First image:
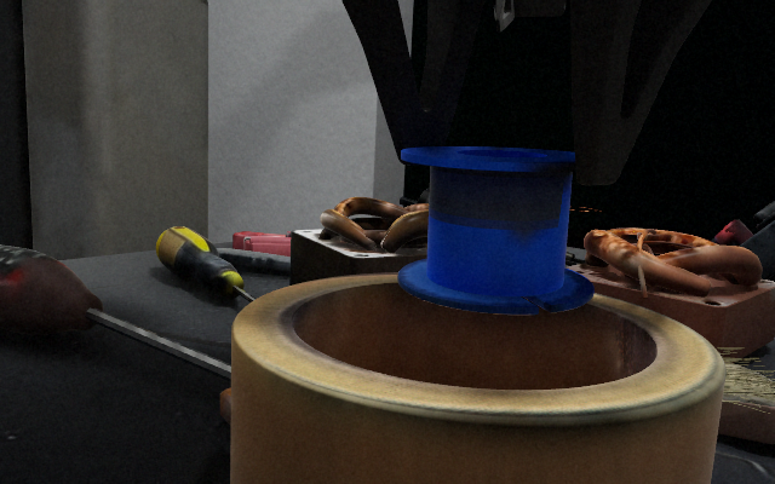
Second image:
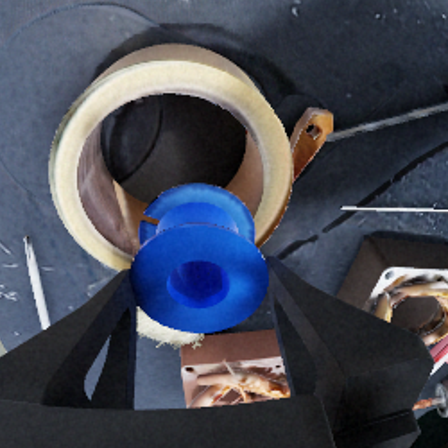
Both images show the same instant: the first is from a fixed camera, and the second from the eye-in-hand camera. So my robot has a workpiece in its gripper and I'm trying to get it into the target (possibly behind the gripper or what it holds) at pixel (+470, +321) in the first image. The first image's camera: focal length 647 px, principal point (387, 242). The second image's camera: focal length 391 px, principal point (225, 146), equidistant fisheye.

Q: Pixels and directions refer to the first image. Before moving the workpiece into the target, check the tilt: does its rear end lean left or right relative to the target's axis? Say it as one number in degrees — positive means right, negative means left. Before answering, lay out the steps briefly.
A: Leading end at (493, 284)
30 mm back along its center line: (500, 169)
If it were straight, that would be at (502, 169)
The difference has a component of 1.6 px left
At about 4.01 px/mm, that's 1.6 / 4.01 = 0.4 mm
Its rear end leans asin(0.4 / 30) = 1° that way, so its leading end points right
So: -1
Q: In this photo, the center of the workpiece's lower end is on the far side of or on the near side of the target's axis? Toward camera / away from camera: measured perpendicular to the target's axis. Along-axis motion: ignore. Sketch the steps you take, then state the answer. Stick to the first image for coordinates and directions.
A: The first image: leading end at (493, 284), target at (470, 321)
The second image: leading end at (197, 235), target at (168, 187)
Let g be the gap along the axis, d the offset away from the first image's camera, and s the offset to the right in the first image
s ≈ 4.9 mm
In the first image it looks 10.2 mm out along the axis: 0.96 g + 0.28 d = 10.2
In the second image it looks 13.6 mm across the axis (right is positive): 0.71 d - 0.71 s = 13.6
Solving: g = 3.6 mm, d = 24.1 mm
So: Far side
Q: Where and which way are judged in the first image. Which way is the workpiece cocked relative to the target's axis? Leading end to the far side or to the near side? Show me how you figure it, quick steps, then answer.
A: If it were straight, the workpiece would be seen about 77° from end-on
It's seen about 74° from end-on
Its rear end leans 77 - 74 = 3° to the near side, so its leading end points to the far side
So: Far side
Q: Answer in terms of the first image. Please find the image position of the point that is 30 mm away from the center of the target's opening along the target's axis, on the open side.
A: (479, 190)
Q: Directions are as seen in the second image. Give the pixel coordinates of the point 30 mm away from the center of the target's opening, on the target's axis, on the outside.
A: (165, 228)
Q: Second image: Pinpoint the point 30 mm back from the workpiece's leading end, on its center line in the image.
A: (198, 279)
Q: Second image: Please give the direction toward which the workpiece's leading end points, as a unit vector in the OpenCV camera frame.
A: [-0.08, -0.33, 0.94]
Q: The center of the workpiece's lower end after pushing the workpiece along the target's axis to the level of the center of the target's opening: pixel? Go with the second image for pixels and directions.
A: (196, 231)
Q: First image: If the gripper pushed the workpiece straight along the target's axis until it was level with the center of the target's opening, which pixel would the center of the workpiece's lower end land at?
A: (492, 297)
